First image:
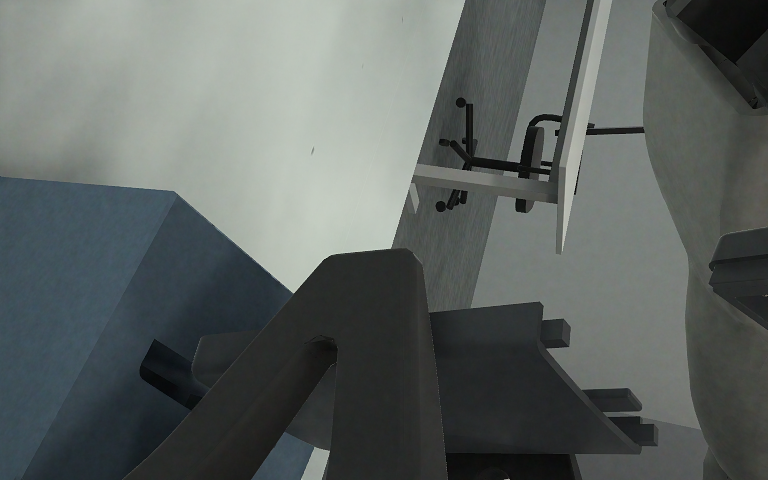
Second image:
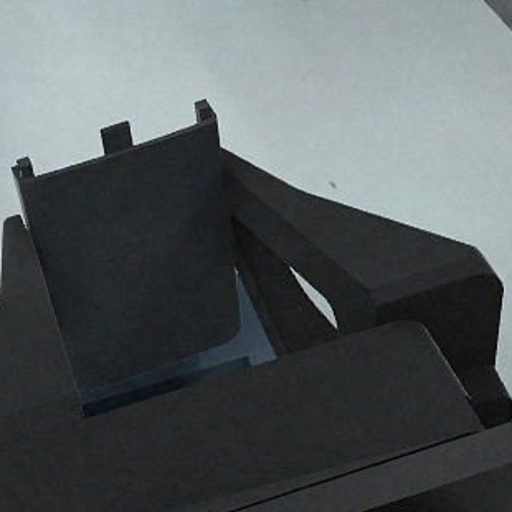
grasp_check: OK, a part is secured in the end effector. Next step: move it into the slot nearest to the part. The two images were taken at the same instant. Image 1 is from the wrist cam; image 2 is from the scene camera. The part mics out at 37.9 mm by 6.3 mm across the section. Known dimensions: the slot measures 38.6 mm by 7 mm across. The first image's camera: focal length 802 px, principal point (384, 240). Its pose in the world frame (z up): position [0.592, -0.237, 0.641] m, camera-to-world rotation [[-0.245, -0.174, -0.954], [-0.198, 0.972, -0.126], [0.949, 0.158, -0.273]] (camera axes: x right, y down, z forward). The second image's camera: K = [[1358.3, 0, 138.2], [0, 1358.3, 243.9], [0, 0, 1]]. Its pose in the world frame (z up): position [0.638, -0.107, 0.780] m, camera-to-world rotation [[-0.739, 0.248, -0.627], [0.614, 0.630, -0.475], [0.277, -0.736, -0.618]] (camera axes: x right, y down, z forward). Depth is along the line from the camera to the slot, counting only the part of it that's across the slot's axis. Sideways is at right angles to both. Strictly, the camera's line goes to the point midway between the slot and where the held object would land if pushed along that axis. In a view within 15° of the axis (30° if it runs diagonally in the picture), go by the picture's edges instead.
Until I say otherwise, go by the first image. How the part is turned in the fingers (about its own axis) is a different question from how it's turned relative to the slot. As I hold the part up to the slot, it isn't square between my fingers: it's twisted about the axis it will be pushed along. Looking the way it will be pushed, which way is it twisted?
Counterclockwise
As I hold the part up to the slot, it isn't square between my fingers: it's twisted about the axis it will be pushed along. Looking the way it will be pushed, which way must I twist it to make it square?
Clockwise
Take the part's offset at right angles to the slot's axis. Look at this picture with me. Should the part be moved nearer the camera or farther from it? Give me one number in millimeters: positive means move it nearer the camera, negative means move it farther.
-2.2 mm
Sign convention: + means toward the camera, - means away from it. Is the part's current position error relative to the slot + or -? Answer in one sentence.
The error is +.
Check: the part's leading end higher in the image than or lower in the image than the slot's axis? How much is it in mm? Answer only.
higher, 2.1 mm
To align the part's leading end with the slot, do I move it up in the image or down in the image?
down
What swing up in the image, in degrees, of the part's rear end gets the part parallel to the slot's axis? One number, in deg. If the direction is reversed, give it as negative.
-13.0
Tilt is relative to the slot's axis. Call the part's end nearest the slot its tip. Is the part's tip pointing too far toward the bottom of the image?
Yes
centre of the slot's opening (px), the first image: (218, 402)
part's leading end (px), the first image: (261, 402)
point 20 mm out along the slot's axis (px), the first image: (303, 428)
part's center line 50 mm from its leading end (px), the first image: (541, 392)
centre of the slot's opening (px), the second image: (169, 393)
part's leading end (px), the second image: (157, 361)
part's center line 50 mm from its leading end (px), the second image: (122, 176)
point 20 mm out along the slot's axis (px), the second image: (172, 342)
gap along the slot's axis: 11.5 mm
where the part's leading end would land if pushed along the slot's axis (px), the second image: (155, 390)
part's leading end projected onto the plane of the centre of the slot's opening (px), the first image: (213, 388)
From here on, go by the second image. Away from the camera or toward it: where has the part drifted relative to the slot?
Away from it
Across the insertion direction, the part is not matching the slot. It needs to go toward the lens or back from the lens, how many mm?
Toward the lens, 0.6 mm.
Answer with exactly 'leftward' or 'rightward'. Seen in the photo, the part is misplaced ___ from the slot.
leftward
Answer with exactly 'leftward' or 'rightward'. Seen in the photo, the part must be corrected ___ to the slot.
rightward
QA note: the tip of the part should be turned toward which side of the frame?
Left
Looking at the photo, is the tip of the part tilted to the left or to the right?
To the right.
